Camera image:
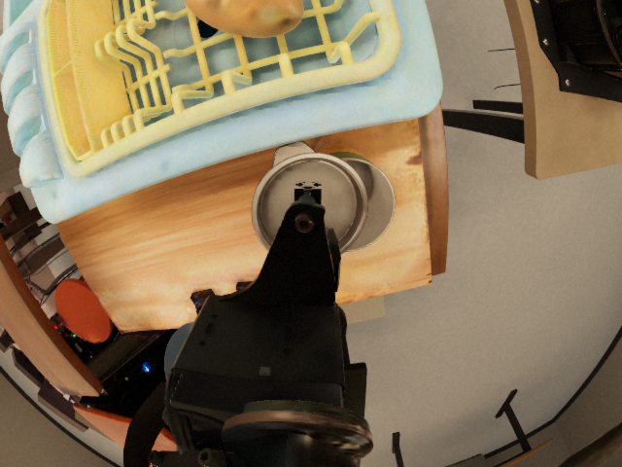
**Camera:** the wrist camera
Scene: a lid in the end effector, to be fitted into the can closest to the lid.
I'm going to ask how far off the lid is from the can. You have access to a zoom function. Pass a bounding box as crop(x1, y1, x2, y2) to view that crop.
crop(140, 40, 420, 320)
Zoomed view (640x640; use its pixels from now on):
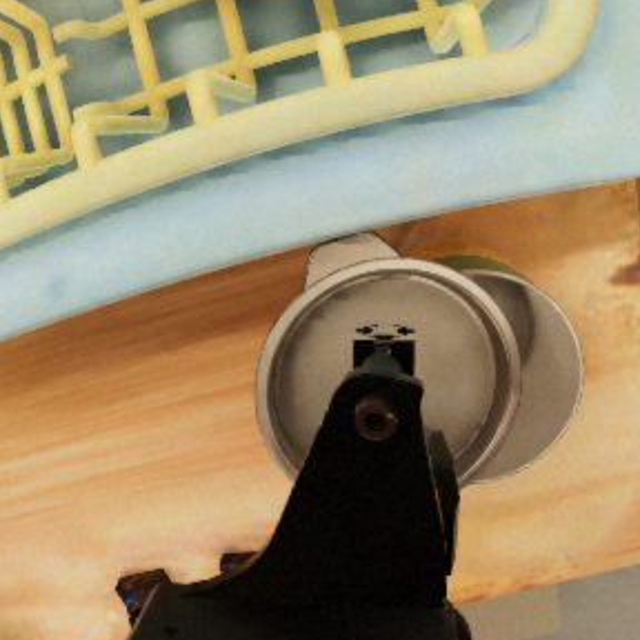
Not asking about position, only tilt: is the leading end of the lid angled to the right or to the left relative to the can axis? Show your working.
Leading end at (386, 383)
10 mm back along its center line: (395, 398)
If it were straight, that would be at (387, 399)
The difference has a component of 7.7 px to the right
At about 4.51 px/mm, that's 7.7 / 4.51 = 1.7 mm
Its rear end leans asin(1.7 / 10) = 10° that way, so its leading end points to the left
Answer: left
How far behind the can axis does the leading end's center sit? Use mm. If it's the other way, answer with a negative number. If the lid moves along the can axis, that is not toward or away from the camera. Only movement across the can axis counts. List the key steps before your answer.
Leading end at (386, 383), can at (473, 384)
Gap along the axis ≈ 11.8 mm
Pushed straight in, it lands at (386, 367)
Its miss has a component of 37.5 px toward the viewer
Scale that way ≈ 3.67 px/mm
Offset = 37.5 / 3.67 = 10.2 mm
Answer: -10.2
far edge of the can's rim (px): (493, 478)
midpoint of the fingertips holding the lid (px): (391, 483)
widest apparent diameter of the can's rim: 220 px
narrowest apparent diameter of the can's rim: 204 px
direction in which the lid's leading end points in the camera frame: [-0.20, -0.41, 0.89]
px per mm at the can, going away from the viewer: 3.6
